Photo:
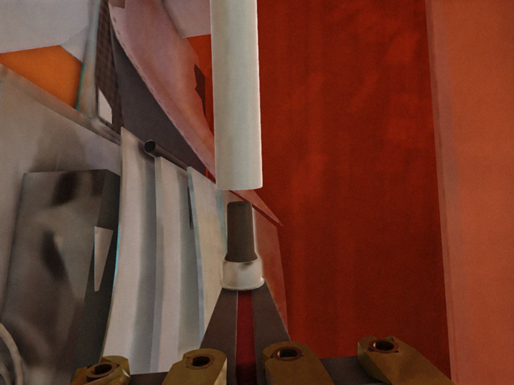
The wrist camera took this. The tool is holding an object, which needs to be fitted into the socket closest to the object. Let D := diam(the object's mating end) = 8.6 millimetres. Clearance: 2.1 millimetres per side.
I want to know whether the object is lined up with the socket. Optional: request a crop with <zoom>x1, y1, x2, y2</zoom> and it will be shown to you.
<zoom>190, 170, 320, 300</zoom>
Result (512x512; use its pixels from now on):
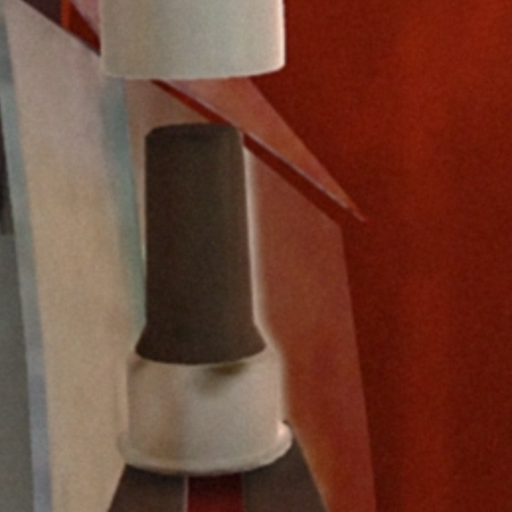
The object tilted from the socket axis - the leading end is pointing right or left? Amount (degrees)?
0 deg
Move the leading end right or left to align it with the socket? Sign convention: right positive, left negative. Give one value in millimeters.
0
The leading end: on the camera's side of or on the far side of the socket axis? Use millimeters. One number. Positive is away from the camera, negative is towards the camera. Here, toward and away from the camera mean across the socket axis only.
2
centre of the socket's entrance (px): (193, 68)
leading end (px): (193, 128)
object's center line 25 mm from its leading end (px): (203, 418)
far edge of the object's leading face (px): (193, 122)
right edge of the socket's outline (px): (273, 64)
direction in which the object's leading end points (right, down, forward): [-0.03, -0.99, -0.12]
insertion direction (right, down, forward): [-0.04, -0.99, -0.12]
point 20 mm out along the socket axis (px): (203, 305)
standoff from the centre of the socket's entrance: 5 mm
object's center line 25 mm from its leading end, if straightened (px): (205, 418)
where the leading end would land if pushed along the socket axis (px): (190, 65)
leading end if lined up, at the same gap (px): (196, 131)
